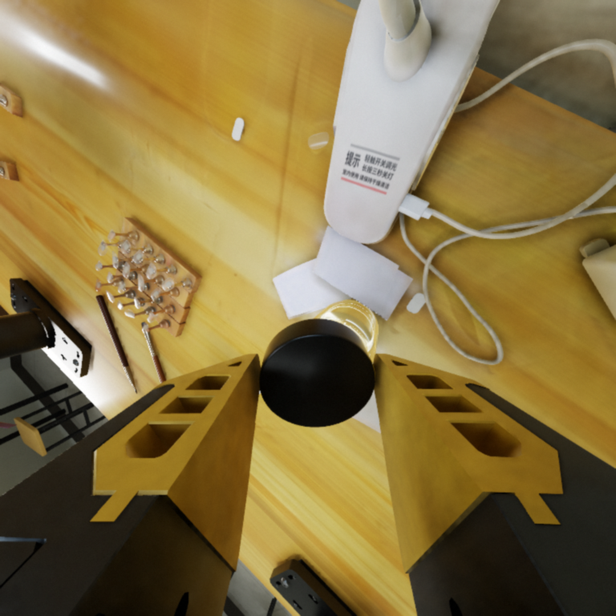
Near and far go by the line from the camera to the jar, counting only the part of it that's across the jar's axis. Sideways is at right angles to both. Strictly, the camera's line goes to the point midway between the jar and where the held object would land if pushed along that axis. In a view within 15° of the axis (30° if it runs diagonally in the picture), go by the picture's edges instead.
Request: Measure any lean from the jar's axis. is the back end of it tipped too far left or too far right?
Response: right

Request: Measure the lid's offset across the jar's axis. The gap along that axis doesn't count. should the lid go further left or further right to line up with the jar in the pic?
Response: further right

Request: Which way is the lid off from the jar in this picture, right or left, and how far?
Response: Left, 4.7 mm

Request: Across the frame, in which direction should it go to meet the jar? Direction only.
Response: right

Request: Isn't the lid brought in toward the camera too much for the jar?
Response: Yes

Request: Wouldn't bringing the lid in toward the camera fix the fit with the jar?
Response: No

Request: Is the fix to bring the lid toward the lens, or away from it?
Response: Away from the lens, 8.2 mm.
